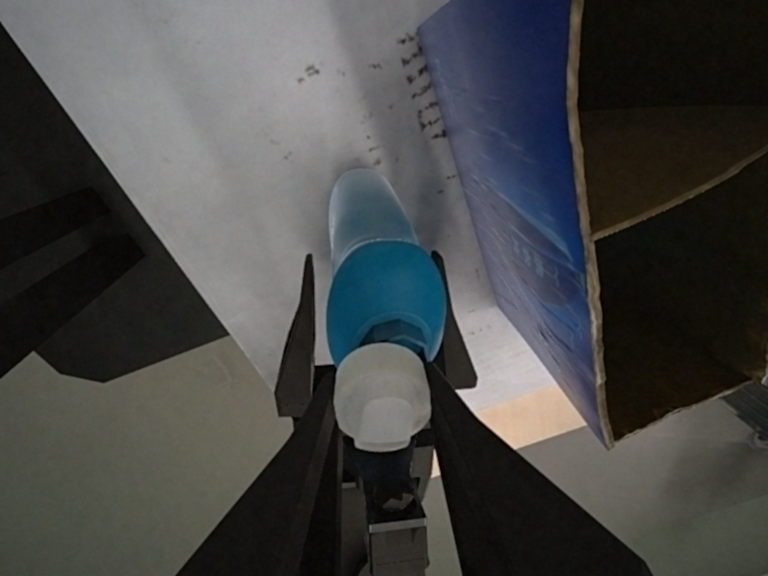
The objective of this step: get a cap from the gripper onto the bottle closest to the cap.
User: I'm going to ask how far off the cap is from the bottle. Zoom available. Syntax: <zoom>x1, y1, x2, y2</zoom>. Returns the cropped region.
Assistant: <zoom>260, 270, 470, 480</zoom>
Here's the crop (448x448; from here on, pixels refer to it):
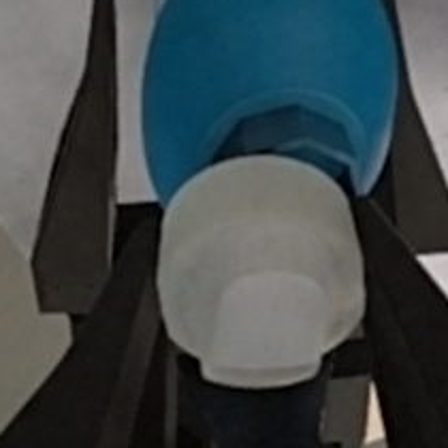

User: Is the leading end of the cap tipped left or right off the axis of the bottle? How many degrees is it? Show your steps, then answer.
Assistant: Leading end at [258, 232]
20 mm back along its center line: [266, 331]
If it were straight, that would be at [275, 329]
The difference has a component of 9.0 px left
At about 7.01 px/mm, that's 9.0 / 7.01 = 1.3 mm
Its rear end leans asin(1.3 / 20) = 4° that way, so its leading end points right
=> 4 degrees right

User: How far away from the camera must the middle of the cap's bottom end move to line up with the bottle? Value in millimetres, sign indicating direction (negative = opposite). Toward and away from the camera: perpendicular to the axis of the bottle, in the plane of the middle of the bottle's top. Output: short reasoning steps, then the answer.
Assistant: Leading end at [258, 232], bottle at [292, 201]
Gap along the axis ≈ 4.2 mm
Pushed straight on, it lands at [255, 215]
Its miss has a component of 5.4 px away from the camera
Scale that way ≈ 4.48 px/mm
Offset = 5.4 / 4.48 = 1.2 mm
=> -1.2

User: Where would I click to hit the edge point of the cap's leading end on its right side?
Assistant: [352, 216]

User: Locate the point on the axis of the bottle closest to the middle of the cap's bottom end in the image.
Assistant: [296, 218]

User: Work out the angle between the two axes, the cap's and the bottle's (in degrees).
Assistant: 4
